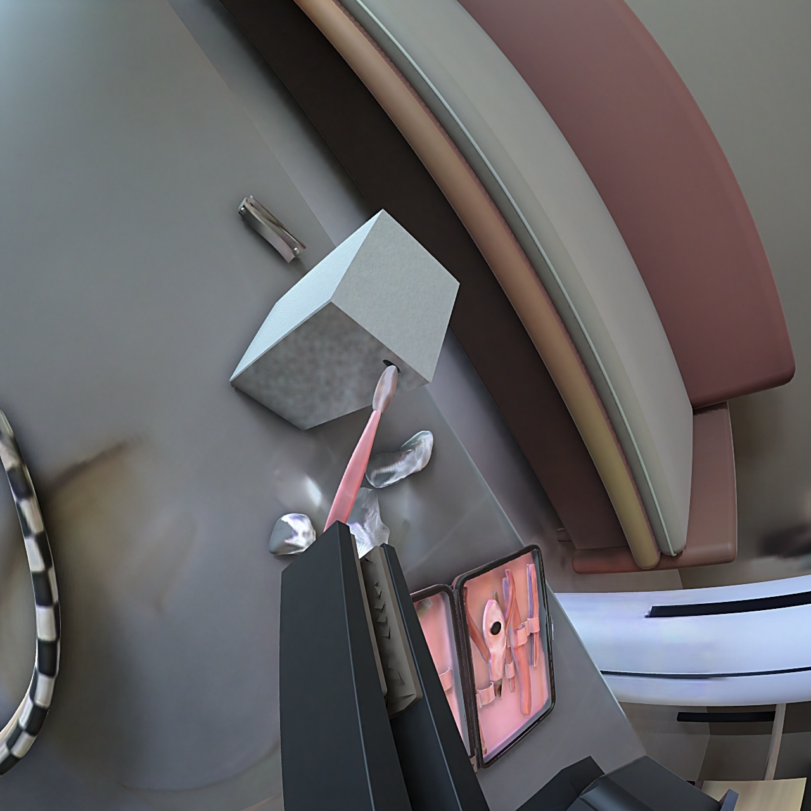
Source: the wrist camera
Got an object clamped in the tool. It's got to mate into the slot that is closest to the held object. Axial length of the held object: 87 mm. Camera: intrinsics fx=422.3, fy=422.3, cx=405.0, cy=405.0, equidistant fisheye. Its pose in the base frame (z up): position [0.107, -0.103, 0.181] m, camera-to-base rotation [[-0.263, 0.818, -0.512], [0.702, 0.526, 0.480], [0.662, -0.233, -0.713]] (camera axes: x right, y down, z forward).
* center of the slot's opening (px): (392, 366)
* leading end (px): (393, 366)
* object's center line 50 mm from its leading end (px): (340, 514)
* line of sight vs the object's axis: 65°
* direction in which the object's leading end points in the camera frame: [0.30, -0.89, 0.35]
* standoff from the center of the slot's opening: 1 mm
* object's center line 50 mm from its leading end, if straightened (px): (342, 509)
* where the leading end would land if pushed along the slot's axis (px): (394, 363)
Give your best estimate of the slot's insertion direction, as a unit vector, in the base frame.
[-1.00, 0.00, 0.00]
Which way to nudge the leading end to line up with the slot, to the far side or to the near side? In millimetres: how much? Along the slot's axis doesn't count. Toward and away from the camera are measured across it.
far side, 2 mm
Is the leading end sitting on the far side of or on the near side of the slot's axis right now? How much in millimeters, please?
near side, 2 mm
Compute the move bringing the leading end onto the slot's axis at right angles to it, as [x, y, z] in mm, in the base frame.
[0.0, 0.6, -2.0]
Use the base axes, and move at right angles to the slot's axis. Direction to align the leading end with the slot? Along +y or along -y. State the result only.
+y
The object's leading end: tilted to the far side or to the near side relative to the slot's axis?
near side
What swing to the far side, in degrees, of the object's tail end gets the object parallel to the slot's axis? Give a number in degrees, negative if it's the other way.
-11
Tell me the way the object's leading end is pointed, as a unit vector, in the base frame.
[-0.98, -0.09, 0.16]
